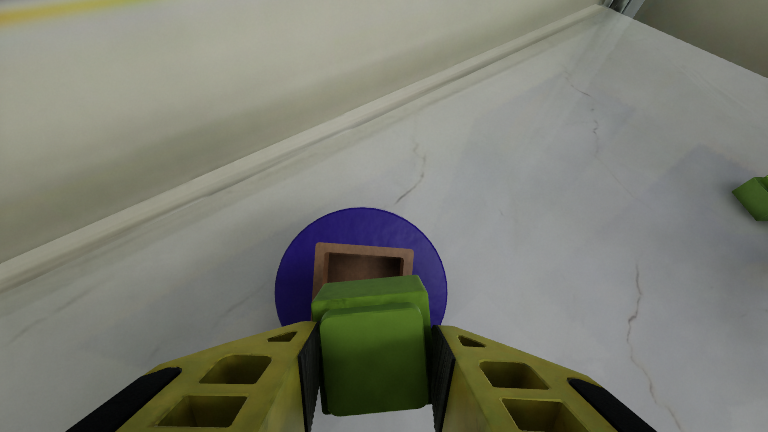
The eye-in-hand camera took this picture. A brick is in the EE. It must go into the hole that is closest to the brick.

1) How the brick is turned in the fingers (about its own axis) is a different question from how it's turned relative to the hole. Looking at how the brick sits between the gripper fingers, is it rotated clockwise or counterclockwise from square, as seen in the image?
Counterclockwise
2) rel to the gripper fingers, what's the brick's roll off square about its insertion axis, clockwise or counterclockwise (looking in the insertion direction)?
counterclockwise
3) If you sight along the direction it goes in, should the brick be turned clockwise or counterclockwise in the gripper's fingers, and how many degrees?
Clockwise, 8 degrees
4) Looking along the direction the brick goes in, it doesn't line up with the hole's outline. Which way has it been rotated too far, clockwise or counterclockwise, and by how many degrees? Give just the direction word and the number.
counterclockwise 10
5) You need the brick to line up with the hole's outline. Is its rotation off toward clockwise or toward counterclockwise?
It's off toward counterclockwise.
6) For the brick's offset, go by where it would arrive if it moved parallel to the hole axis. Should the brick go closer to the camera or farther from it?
Closer
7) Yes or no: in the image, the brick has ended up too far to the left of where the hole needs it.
No
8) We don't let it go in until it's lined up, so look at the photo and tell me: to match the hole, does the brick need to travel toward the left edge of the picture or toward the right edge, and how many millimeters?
Toward the left edge, 6.0 mm
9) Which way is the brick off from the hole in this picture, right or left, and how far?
Right, 6.0 mm
